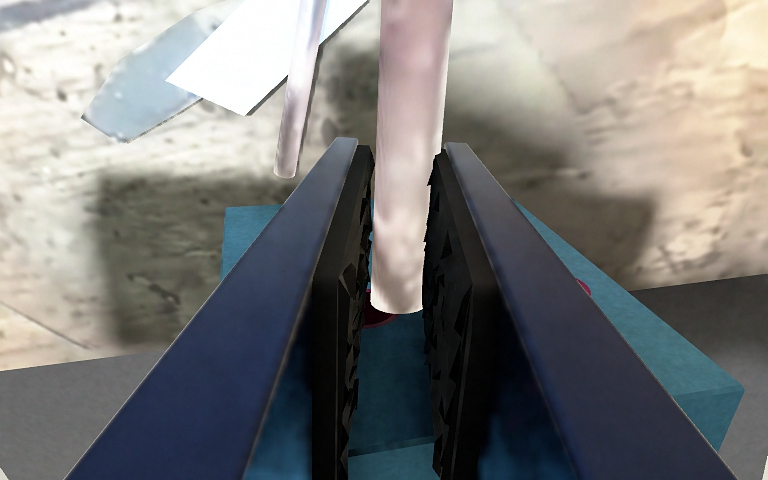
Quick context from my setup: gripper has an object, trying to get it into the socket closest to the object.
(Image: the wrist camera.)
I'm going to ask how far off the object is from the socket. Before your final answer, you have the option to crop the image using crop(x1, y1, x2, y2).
crop(230, 60, 530, 360)
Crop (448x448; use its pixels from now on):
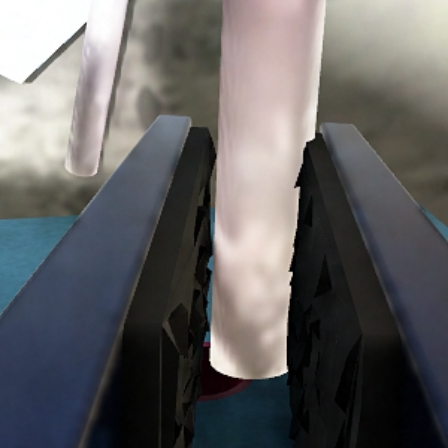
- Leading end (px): (253, 359)
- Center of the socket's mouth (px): (199, 370)
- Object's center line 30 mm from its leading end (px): (268, 106)
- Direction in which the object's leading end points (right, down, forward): [-0.04, 0.93, 0.37]
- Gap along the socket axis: 2.4 mm
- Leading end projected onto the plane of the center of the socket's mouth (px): (252, 376)
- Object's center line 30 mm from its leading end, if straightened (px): (266, 111)

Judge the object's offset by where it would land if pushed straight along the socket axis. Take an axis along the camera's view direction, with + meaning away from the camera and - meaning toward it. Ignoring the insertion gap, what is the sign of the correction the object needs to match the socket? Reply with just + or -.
+

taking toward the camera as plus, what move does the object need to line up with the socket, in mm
-0.9 mm

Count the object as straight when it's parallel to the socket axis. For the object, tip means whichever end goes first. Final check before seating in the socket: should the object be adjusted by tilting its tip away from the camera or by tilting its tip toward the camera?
It should be adjusted by tilting its tip 4.3° away from the camera.

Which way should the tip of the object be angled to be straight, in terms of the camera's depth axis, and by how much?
Away from the camera, 4.3°

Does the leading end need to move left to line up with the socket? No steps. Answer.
Yes

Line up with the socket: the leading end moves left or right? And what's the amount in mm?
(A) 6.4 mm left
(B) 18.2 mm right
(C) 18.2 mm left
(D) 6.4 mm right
A
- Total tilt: 4.3 degrees
